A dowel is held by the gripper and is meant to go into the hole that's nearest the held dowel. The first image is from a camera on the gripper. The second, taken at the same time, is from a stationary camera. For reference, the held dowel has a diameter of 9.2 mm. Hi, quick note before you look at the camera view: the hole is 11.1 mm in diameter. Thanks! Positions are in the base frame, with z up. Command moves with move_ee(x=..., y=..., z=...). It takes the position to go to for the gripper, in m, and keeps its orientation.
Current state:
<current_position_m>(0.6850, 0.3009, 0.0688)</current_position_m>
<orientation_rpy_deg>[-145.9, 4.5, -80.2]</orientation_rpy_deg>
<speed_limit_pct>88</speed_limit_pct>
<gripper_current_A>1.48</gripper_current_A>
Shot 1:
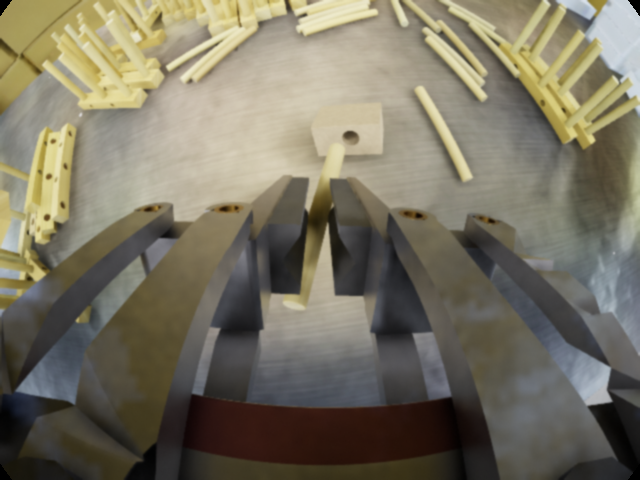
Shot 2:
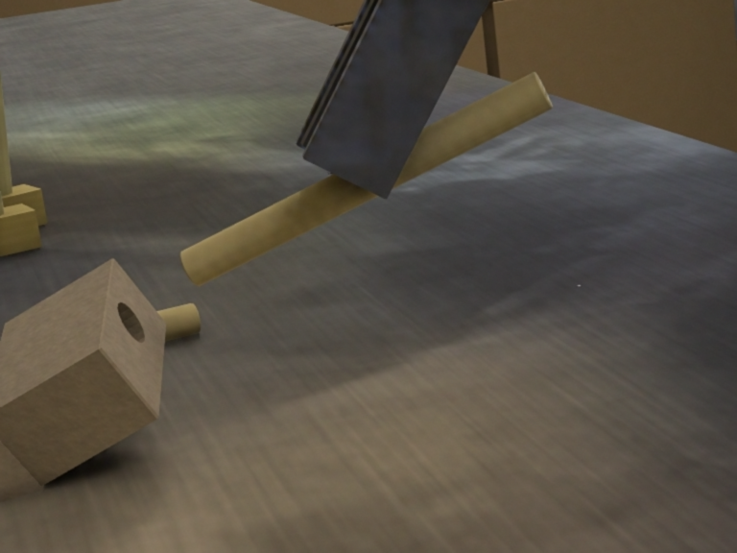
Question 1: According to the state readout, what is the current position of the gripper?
(0.6850, 0.3009, 0.0688)
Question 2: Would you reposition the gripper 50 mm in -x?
move_ee(x=0.6350, y=0.3009, z=0.0688)
